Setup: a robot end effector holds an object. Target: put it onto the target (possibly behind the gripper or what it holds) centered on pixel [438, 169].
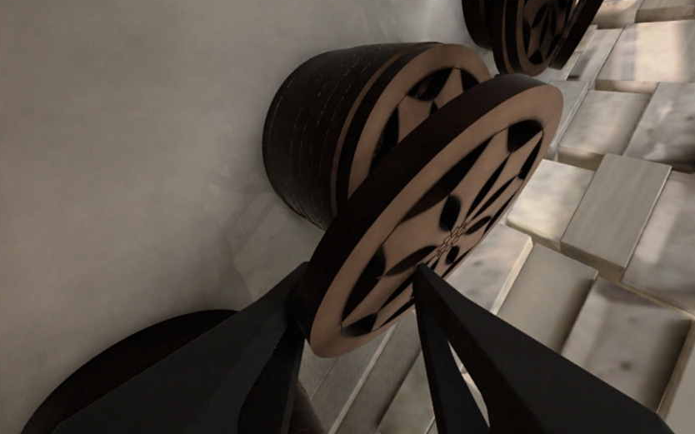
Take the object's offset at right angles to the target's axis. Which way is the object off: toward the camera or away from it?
Toward the camera, 29.7 mm.
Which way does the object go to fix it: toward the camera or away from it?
Away from the camera, 29.7 mm.
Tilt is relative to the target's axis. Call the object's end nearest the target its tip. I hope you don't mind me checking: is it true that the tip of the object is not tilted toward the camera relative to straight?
No
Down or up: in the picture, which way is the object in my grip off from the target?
down
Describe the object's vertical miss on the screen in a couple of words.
Too far down
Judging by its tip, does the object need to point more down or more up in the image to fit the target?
down
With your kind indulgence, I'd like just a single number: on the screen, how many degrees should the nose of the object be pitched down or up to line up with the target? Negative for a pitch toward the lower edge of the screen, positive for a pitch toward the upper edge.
-15.1°
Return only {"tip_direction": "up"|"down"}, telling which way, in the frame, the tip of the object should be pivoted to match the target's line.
{"tip_direction": "down"}
